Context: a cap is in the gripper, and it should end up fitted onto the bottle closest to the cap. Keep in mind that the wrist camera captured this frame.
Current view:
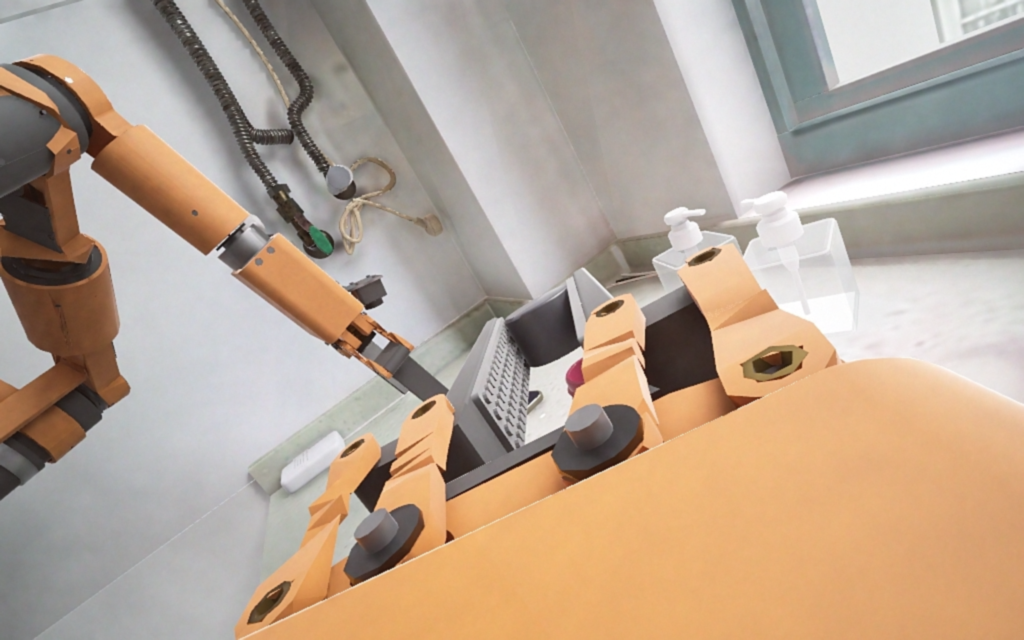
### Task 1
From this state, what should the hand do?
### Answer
Swing the cap's tail end 11° toward the viewer, pivoting on its leading end. Move the cap 6 mm to the right and 7 mm away from the viewer. Then push it straight on.
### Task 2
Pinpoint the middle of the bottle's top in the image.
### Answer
[590, 366]
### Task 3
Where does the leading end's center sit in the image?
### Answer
[562, 348]
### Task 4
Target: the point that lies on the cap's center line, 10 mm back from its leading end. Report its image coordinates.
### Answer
[547, 323]
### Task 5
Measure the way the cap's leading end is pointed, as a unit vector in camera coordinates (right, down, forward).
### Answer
[0.50, 0.86, 0.10]
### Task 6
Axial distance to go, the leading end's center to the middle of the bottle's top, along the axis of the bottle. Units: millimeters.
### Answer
15 mm
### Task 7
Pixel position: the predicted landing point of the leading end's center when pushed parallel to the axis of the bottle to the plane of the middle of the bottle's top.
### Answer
[580, 381]
